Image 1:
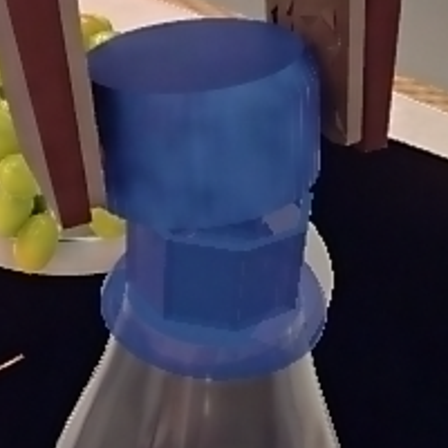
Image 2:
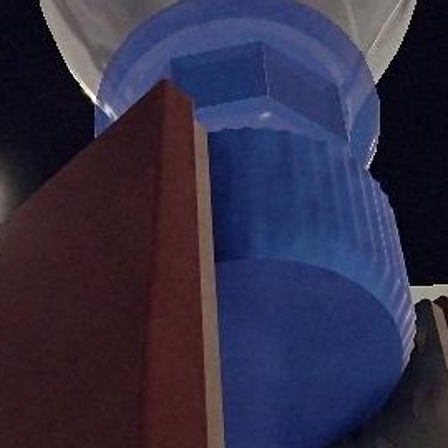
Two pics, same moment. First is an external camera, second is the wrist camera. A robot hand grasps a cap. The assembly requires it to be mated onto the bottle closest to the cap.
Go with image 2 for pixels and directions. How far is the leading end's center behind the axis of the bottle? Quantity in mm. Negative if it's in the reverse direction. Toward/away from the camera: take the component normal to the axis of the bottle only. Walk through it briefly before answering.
Image 2: leading end at (244, 248), bottle at (242, 204)
Image 1: leading end at (202, 169), bottle at (221, 198)
Let g be the gap along the axis, d the offset away from image 2's camera, and s the offset to the right in image 2
s ≈ 0.0 mm
In image 2 it looks 4.4 mm out along the axis: 0.54 g + 0.84 d = 4.4
In image 1 it looks 3.6 mm out along the axis: 0.86 g + 0.15 d - 0.48 s = 3.6
Solving: g = 3.7 mm, d = 2.9 mm
=> 2.9
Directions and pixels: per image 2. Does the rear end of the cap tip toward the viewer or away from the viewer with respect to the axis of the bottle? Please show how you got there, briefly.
If it were straight, the cap would be seen about 35° from end-on
It's seen about 43° from end-on
Its rear end leans 43 - 35 = 8° away from the viewer, so its leading end points toward the viewer
=> Away
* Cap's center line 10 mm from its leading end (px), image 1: (195, 98)
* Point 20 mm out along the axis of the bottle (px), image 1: (232, 54)
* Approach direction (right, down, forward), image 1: [-0.05, 0.84, 0.54]
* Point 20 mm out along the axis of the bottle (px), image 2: (249, 326)
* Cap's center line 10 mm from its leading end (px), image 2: (249, 319)
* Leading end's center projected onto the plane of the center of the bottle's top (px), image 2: (243, 228)
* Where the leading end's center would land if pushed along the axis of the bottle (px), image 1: (201, 193)
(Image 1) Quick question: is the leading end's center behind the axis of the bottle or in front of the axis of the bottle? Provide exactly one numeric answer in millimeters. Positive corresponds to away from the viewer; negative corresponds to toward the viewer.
0.9
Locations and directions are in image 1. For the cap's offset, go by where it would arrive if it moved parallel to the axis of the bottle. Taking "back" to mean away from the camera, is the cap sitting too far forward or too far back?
too far back
